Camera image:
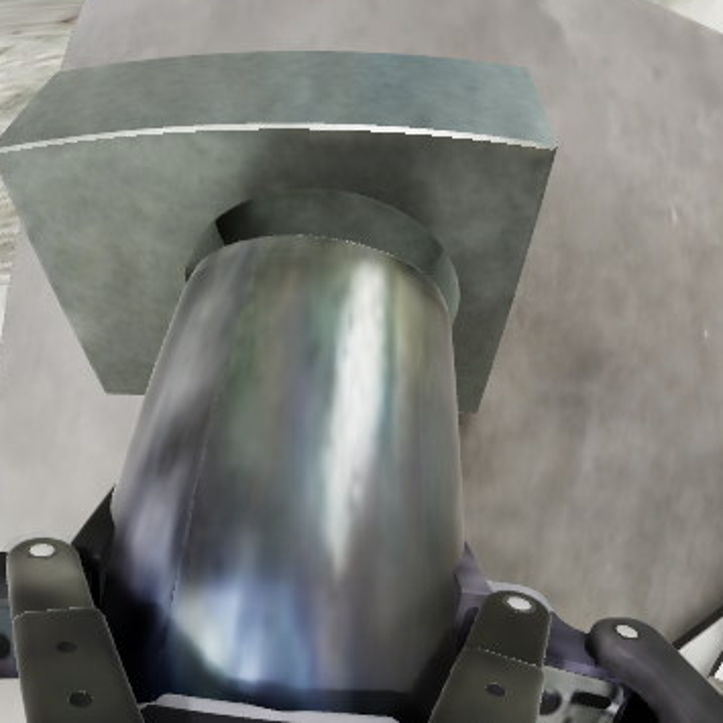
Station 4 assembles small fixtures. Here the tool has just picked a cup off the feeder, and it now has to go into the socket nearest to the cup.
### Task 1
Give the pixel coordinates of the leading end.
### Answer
x=318, y=300

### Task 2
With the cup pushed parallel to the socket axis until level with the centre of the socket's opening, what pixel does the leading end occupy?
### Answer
x=324, y=255

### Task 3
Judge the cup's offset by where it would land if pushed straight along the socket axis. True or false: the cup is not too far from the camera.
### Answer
True

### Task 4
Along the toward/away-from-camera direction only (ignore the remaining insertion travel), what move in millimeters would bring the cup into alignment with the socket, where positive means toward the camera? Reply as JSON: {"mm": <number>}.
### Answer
{"mm": -16}

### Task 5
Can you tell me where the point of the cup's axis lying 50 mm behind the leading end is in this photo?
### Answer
x=289, y=515

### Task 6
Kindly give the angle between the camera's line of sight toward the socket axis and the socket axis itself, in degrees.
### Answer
46 deg

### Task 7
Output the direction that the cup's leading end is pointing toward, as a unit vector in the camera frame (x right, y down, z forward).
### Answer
[0.11, -0.98, 0.16]

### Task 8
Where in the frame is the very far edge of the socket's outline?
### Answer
x=309, y=380

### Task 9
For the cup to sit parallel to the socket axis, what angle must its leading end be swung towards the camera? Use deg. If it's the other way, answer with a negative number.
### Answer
-19

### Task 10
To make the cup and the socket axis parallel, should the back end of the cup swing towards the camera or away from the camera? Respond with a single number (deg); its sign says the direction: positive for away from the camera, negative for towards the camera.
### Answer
-19

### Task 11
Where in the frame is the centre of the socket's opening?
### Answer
x=320, y=300
